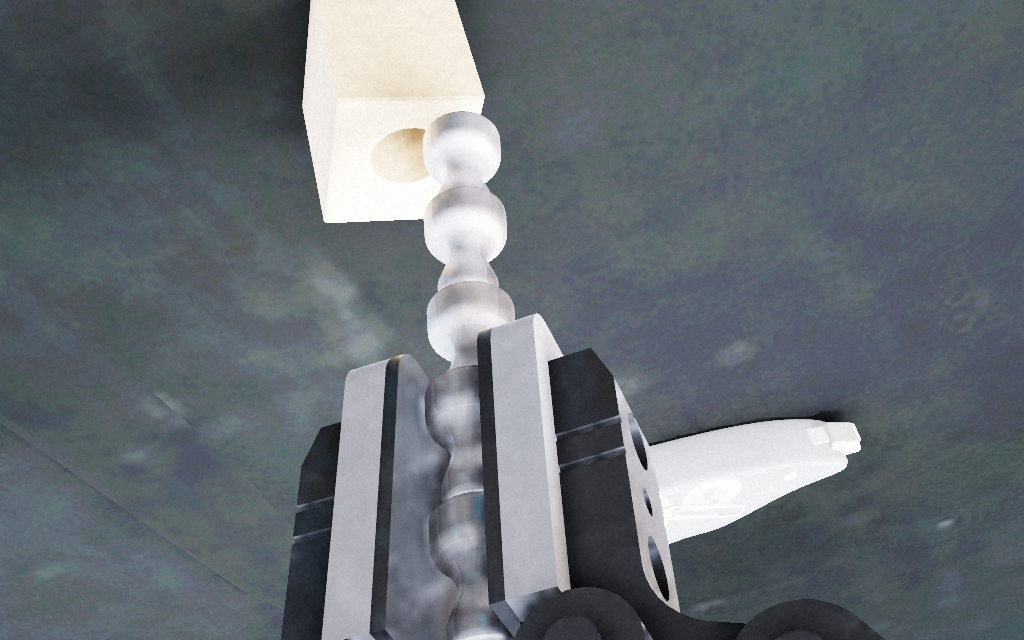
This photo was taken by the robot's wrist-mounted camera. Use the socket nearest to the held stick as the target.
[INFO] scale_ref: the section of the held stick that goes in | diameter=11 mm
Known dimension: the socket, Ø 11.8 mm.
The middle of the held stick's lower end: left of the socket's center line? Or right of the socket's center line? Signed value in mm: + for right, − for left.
8.2
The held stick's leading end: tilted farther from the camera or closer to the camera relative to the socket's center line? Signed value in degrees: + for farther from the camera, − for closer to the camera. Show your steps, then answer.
If it were straight, the held stick would be seen about 46° from end-on
It's seen about 39° from end-on
Its rear end leans 46 - 39 = 7° closer to the camera, so its leading end points farther from the camera
=> 7
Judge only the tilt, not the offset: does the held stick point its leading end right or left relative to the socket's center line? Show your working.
Leading end at (461, 140)
50 mm back along its center line: (474, 417)
If it were straight, that would be at (547, 435)
The difference has a component of 65.5 px left
At about 8.58 px/mm, that's 65.5 / 8.58 = 7.6 mm
Its rear end leans asin(7.6 / 50) = 9° that way, so its leading end points right
=> right
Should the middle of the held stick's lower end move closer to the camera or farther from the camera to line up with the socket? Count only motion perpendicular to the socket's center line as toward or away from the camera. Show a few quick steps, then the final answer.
Leading end at (461, 140), socket at (408, 156)
Gap along the axis ≈ 9.9 mm
Pushed straight in, it lands at (447, 93)
Its miss has a component of 51.0 px closer to the camera
Scale that way ≈ 4.77 px/mm
Offset = 51.0 / 4.77 = 10.7 mm
=> farther
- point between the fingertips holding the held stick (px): (477, 436)
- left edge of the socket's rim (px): (370, 166)
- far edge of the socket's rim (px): (415, 181)
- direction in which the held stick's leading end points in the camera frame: [-0.06, -0.73, 0.68]
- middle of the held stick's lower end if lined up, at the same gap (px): (419, 203)
